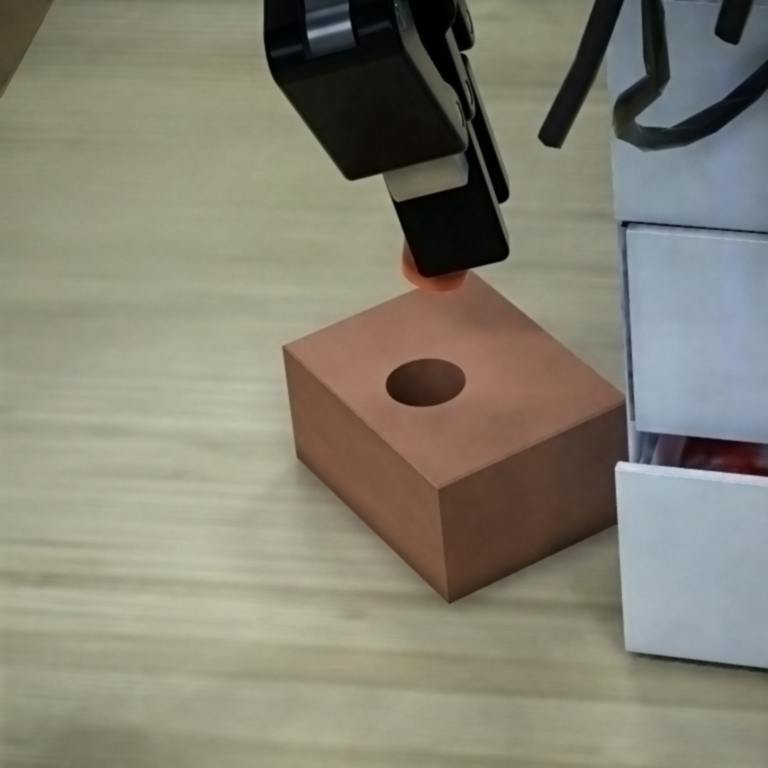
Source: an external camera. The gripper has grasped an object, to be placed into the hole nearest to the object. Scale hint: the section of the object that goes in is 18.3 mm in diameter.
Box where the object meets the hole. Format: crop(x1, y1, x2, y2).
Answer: crop(320, 220, 550, 450)
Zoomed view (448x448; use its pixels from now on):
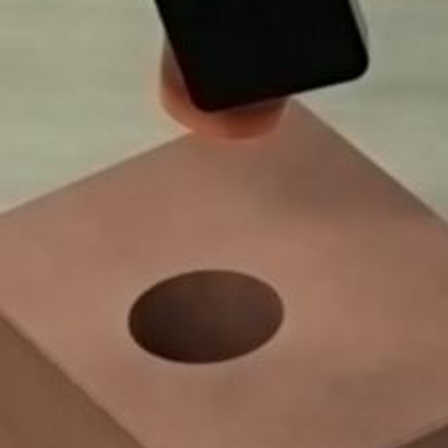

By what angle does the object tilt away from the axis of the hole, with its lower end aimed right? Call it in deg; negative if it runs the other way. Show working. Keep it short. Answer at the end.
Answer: Lower end at (220, 102)
10 mm back along its center line: (236, 34)
If it were straight, that would be at (214, 33)
The difference has a component of 21.6 px right
At about 8.42 px/mm, that's 21.6 / 8.42 = 2.6 mm
Its top leans asin(2.6 / 10) = 15° that way, so its lower end points left
Answer: -15

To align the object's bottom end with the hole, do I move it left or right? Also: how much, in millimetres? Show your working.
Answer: Lower end at (220, 102), hole at (205, 316)
Gap along the axis ≈ 24.1 mm
Pushed straight in, it lands at (236, 264)
Its miss has a component of 35.2 px right
Scale that way ≈ 8.23 px/mm
Offset = 35.2 / 8.23 = 4.3 mm
Answer: Left, 4.3 mm

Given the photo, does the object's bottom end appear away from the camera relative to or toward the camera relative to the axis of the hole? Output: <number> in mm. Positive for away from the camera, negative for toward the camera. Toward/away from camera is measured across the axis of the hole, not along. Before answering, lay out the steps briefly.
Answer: Lower end at (220, 102), hole at (205, 316)
Gap along the axis ≈ 24.1 mm
Pushed straight in, it lands at (236, 264)
Its miss has a component of 48.5 px away from the camera
Scale that way ≈ 4.87 px/mm
Offset = 48.5 / 4.87 = 10.0 mm
Answer: 10.0
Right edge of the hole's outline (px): (284, 308)
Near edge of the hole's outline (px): (210, 363)
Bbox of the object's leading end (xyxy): [156, 64, 285, 141]
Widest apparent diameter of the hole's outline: 157 px
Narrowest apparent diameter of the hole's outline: 93 px
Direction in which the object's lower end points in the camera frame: [-0.17, 0.79, 0.59]
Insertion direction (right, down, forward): [0.09, 0.80, 0.59]
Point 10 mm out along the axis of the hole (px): (199, 249)
